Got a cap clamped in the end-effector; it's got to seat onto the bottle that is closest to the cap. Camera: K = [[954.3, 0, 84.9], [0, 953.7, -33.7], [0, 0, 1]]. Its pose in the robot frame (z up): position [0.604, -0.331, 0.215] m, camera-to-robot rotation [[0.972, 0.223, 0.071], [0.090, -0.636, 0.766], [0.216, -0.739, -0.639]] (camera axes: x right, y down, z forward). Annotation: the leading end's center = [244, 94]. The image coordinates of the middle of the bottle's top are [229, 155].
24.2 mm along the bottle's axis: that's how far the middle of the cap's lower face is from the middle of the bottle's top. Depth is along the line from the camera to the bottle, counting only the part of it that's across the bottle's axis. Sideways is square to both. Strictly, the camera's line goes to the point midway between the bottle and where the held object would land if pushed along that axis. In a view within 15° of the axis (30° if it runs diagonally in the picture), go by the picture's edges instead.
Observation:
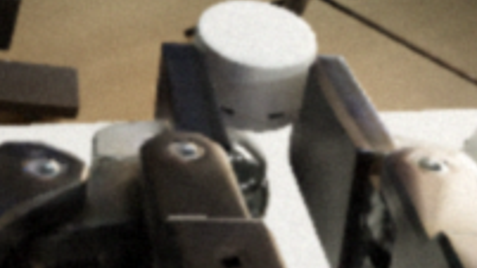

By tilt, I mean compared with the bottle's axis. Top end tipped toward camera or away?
away

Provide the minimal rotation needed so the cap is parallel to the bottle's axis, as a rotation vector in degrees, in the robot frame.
[9, 9, 0]
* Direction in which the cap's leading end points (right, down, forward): [-0.07, 0.85, 0.52]
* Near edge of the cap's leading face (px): [225, 127]

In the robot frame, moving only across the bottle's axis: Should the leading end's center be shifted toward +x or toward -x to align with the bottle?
+x

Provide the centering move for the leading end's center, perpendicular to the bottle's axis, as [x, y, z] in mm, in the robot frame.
[5.2, 6.0, 0.0]
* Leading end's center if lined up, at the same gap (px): [270, 76]

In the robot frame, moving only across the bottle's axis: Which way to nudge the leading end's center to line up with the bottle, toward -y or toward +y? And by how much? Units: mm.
6.0 mm +y

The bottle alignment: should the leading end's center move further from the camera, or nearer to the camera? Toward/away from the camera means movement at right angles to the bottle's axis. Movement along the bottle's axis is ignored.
Further

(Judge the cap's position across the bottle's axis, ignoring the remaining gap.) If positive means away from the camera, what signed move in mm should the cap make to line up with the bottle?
+7.5 mm

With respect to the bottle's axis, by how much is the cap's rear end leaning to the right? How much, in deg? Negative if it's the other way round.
-12

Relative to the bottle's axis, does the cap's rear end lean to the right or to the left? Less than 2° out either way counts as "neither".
Left
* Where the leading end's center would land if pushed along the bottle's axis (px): [204, 174]

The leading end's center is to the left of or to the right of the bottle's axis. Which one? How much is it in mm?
2.7 mm left

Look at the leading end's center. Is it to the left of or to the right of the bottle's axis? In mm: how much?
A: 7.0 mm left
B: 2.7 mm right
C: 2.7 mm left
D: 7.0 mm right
C
